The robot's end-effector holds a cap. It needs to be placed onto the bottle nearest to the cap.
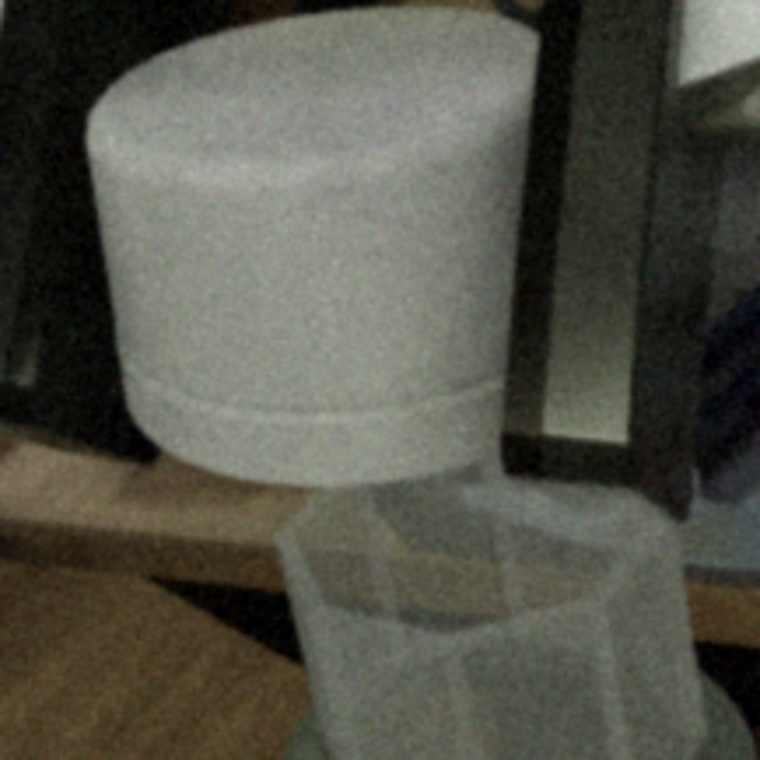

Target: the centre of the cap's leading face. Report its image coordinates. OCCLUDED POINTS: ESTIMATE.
(358, 373)
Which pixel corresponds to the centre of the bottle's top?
(466, 525)
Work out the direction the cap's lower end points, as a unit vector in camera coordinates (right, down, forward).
[0.20, 0.89, 0.41]
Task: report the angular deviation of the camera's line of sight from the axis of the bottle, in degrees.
56.3 deg
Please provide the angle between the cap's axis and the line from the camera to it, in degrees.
60.3 deg
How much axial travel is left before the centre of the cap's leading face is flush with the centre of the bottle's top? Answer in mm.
10.3 mm
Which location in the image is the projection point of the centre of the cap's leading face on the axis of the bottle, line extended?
(441, 394)
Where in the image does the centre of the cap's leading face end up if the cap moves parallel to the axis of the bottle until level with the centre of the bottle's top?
(384, 500)
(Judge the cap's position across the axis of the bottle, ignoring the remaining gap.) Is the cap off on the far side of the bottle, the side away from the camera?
Yes
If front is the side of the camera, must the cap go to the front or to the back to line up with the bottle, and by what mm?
To the front, 4.8 mm.
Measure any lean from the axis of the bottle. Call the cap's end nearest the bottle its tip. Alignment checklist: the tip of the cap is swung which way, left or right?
left
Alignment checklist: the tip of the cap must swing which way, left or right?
right
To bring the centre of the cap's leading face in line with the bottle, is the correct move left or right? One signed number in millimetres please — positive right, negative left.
5.1
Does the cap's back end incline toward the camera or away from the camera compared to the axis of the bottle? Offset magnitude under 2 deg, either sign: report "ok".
ok
